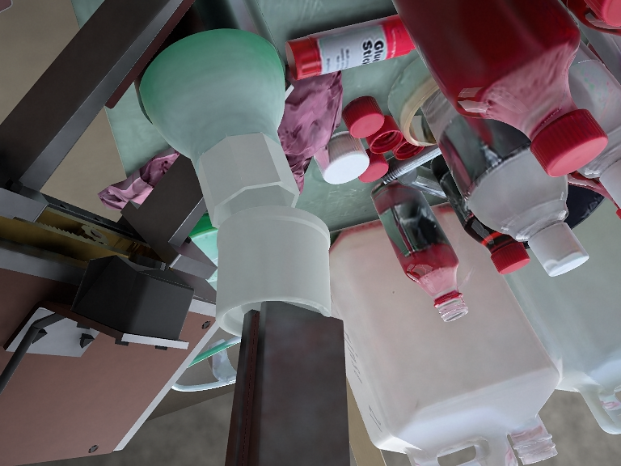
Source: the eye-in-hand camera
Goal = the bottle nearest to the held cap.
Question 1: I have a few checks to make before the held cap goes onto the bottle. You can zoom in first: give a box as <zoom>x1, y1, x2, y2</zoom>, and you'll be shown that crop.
<zoom>150, 140, 340, 330</zoom>
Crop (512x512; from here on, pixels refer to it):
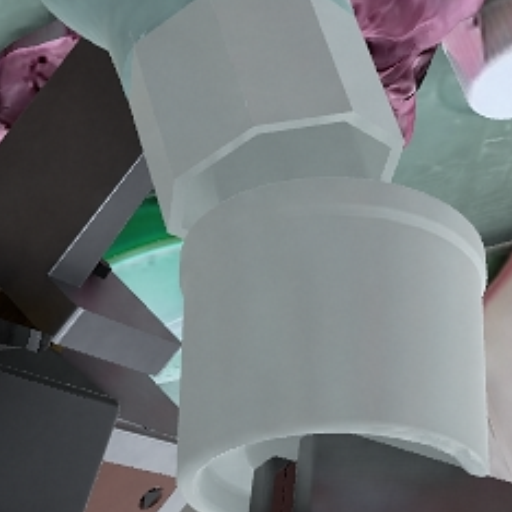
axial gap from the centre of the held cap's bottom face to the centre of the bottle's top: 6.6 mm
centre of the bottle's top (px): [287, 187]
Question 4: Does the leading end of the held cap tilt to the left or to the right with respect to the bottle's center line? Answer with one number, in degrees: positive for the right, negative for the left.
17
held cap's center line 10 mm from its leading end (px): [333, 338]
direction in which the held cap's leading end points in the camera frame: [-0.04, -0.85, 0.52]
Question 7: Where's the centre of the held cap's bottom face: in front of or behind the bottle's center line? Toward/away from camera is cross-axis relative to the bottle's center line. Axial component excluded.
behind
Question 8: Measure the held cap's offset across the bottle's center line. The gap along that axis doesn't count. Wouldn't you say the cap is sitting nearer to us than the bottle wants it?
No
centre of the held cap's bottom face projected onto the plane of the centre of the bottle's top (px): [315, 199]
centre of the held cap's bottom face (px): [333, 252]
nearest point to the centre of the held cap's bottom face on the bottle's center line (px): [305, 241]
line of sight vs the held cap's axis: 59 degrees
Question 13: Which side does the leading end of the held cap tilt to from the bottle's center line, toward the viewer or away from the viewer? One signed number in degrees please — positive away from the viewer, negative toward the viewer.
6
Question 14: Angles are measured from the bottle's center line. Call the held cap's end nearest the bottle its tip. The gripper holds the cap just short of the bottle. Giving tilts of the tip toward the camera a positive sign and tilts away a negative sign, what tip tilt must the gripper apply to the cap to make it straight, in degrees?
+6°
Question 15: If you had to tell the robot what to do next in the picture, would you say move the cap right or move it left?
I'd say move it left.
